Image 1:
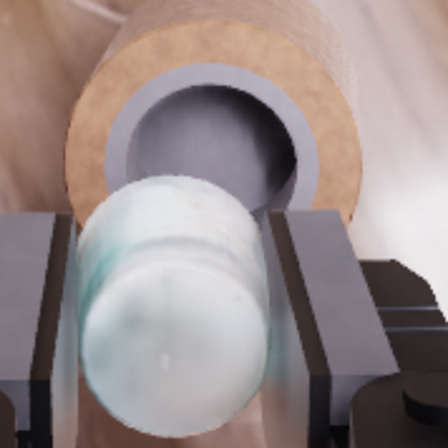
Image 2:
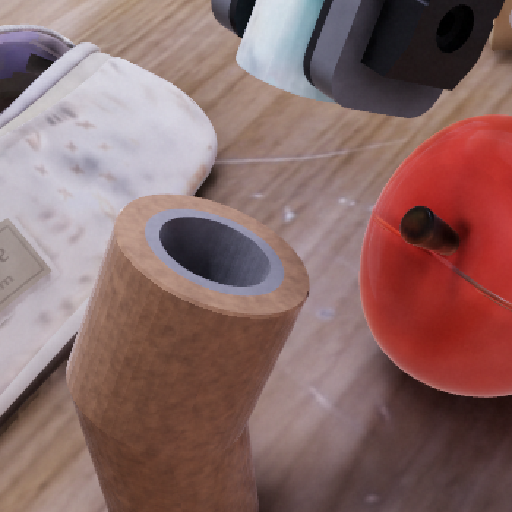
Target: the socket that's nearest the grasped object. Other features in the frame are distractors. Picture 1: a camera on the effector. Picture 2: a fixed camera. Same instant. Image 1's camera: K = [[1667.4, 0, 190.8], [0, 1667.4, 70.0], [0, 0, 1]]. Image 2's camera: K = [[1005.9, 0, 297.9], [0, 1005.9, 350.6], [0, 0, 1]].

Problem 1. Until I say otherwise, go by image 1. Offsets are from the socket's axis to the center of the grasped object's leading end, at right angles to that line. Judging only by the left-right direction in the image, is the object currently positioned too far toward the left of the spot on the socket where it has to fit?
Yes
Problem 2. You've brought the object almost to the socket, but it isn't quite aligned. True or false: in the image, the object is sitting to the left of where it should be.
True
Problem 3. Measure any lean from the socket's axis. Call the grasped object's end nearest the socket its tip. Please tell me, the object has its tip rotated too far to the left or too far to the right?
Too far to the left.
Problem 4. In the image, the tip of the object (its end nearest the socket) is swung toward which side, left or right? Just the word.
left
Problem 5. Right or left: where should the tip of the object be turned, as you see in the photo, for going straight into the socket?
right
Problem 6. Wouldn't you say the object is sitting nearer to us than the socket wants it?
No
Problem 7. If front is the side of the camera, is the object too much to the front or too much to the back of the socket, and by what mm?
Too much to the back, 0.6 mm.
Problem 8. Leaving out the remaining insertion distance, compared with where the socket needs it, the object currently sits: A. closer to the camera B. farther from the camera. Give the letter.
B
